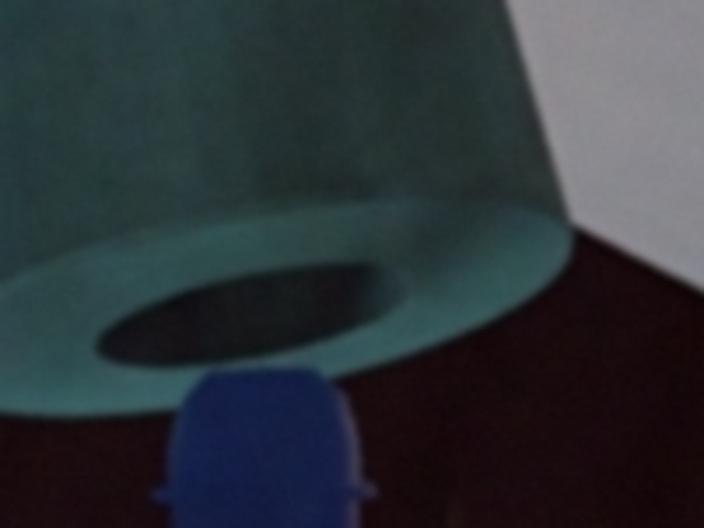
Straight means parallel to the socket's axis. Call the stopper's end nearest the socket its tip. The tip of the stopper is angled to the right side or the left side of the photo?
It is angled to the right side.
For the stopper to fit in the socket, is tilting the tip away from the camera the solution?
Yes
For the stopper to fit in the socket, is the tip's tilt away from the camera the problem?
No
